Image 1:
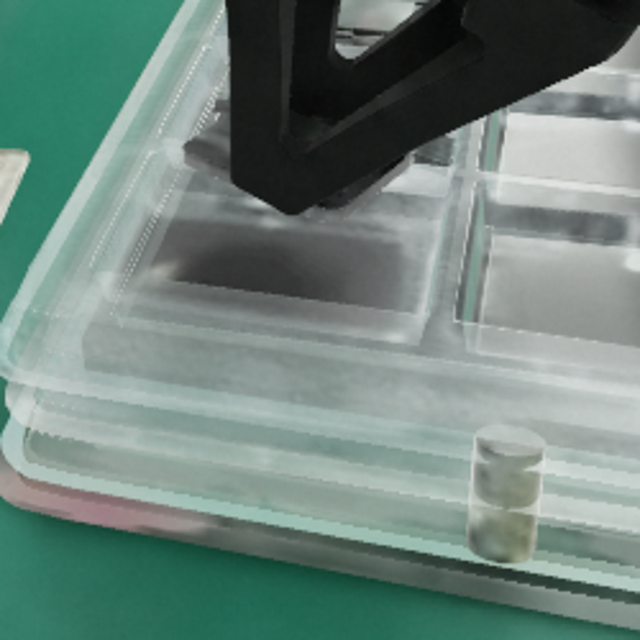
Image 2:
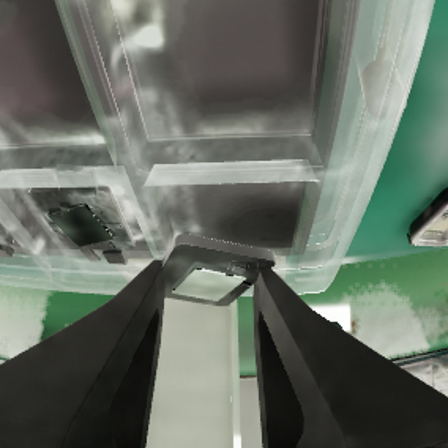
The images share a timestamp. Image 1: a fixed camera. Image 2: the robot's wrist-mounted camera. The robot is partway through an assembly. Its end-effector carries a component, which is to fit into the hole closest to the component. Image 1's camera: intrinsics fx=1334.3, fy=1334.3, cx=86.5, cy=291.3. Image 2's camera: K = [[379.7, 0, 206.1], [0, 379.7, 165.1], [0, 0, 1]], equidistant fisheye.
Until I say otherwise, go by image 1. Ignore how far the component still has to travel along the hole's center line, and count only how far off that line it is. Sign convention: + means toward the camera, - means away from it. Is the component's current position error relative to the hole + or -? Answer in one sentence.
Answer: The error is -.

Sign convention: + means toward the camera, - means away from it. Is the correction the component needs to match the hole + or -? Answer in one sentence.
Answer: The correction is +.

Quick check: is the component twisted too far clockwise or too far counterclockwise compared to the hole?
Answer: clockwise

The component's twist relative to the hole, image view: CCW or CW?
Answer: CW

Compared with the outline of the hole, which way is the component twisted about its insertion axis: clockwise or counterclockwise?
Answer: It's twisted clockwise.

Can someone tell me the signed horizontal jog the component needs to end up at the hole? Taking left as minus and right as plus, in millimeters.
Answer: -3.1 mm
